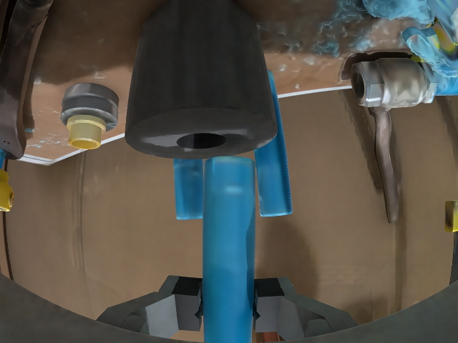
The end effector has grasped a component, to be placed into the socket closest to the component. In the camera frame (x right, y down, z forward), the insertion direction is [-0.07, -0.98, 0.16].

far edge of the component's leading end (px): (228,167)
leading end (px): (229,162)
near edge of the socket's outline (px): (199,133)
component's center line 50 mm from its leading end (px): (228,279)
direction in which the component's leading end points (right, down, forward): [0.01, -0.98, 0.19]

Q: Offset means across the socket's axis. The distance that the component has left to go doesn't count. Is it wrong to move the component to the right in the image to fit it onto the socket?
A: Yes

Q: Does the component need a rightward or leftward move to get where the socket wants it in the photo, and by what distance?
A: Leftward, 11.7 mm
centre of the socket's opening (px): (201,141)
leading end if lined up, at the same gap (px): (202,165)
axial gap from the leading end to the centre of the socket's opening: 0.0107 m
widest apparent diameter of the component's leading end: 51 px
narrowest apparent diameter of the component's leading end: 12 px

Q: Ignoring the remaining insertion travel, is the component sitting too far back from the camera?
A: No.
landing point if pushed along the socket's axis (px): (227,138)
